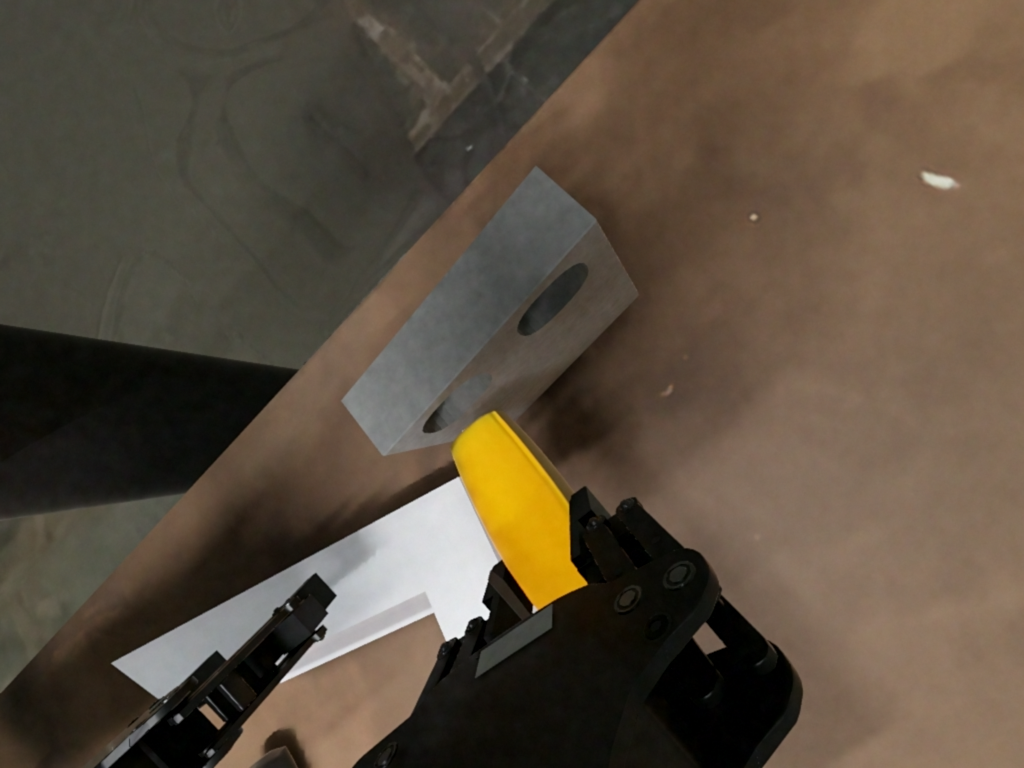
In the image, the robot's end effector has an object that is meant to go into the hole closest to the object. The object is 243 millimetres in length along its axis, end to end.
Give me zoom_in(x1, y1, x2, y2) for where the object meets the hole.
zoom_in(350, 320, 660, 630)
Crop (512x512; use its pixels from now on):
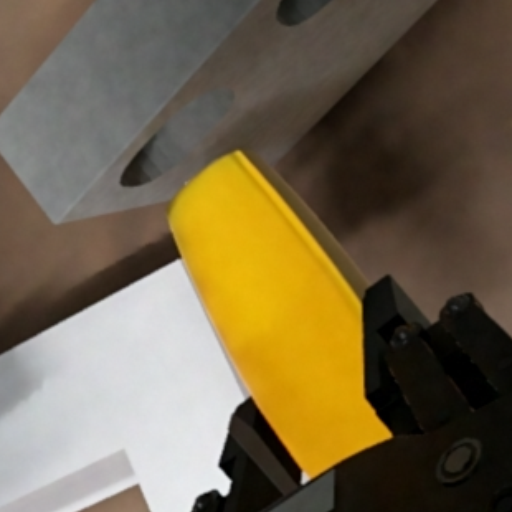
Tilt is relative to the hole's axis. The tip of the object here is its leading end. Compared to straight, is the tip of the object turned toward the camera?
No
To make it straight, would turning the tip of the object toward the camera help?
Yes
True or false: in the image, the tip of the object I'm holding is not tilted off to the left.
True
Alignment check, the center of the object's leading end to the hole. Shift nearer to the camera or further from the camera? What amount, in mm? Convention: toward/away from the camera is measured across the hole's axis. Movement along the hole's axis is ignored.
nearer, 5.4 mm
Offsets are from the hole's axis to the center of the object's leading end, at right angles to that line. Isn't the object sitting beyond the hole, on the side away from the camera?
Yes
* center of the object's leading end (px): (206,175)
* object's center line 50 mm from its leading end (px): (330,366)
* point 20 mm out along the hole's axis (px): (234,204)
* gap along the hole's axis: 9.4 mm
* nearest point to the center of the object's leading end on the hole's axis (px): (204,169)
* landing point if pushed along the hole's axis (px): (181,145)
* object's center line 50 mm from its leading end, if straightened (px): (353,349)
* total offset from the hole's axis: 5.4 mm
